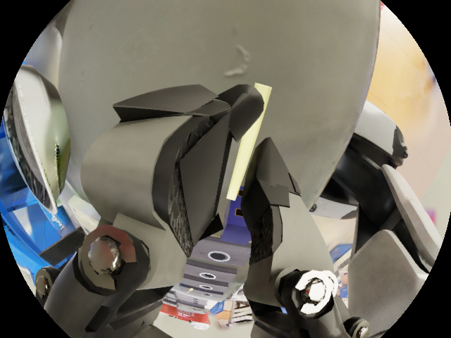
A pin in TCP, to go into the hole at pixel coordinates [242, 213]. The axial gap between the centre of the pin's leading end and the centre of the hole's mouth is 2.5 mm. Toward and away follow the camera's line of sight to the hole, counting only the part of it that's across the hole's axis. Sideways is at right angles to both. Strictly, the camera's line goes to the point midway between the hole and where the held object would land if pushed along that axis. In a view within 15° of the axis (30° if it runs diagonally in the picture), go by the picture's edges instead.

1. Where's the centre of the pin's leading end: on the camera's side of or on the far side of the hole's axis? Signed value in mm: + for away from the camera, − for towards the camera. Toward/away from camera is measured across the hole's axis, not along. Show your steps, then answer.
Leading end at (231, 198), hole at (242, 213)
Gap along the axis ≈ 2.5 mm
Pushed straight in, it lands at (230, 200)
Its miss has a component of 7.3 px away from the camera
Scale that way ≈ 1.46 px/mm
Offset = 7.3 / 1.46 = 5.0 mm
Answer: 5.0

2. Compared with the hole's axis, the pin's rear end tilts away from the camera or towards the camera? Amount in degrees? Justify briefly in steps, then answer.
Leading end at (231, 198)
50 mm back along its center line: (252, 127)
If it were straight, that would be at (252, 129)
The difference has a component of 1.9 px away from the camera
At about 1.5 px/mm, that's 1.9 / 1.5 = 1.3 mm
Its rear end leans asin(1.3 / 50) = 1° that way, so its leading end points towards the camera
Answer: 1° away

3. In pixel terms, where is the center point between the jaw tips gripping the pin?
(245, 148)

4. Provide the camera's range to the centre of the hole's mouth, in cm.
9.5 cm

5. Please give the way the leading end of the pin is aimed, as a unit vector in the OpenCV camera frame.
[-0.13, 0.65, 0.75]

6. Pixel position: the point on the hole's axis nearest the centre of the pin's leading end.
(243, 211)
